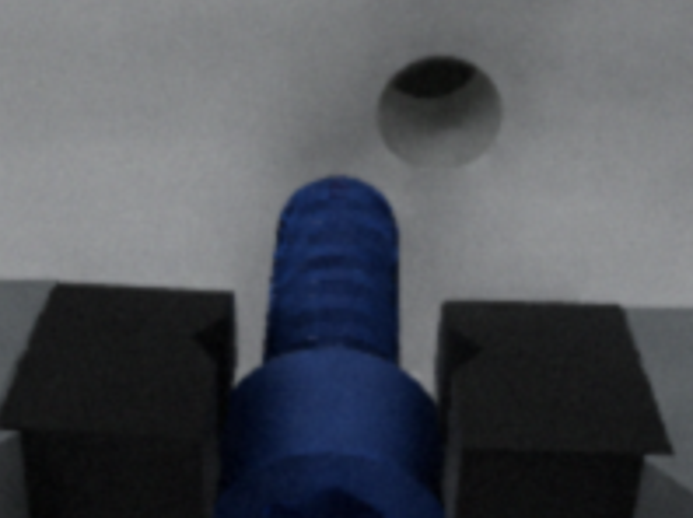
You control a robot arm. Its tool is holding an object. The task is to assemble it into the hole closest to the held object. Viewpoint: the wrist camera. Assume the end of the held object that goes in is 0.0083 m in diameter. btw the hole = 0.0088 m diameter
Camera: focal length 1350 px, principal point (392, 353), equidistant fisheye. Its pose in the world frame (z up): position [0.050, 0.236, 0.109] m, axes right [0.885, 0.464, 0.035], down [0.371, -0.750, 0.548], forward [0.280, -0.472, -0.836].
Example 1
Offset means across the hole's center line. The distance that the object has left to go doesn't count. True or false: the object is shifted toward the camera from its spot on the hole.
False
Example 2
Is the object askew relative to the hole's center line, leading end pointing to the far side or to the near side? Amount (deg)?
Near side, 6°
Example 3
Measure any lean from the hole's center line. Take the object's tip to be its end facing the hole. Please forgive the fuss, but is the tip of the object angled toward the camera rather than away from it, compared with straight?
Yes
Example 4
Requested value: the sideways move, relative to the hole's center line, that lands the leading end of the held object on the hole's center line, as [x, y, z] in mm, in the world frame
[4.4, 7.4, 0.0]
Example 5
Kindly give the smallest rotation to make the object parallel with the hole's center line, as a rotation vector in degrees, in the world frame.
[-6, -2, 0]
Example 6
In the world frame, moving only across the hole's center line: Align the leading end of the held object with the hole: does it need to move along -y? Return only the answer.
No
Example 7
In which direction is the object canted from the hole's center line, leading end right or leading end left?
Right
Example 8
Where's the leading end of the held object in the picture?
(338, 226)
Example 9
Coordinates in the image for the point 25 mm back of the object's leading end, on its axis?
(331, 489)
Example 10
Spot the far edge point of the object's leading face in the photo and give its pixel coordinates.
(344, 275)
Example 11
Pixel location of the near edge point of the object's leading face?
(332, 175)
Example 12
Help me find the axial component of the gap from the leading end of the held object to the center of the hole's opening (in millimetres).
8.4 mm
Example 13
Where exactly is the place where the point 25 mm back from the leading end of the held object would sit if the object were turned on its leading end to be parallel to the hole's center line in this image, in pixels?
(339, 451)
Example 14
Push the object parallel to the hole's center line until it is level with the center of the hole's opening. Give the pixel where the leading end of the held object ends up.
(338, 173)
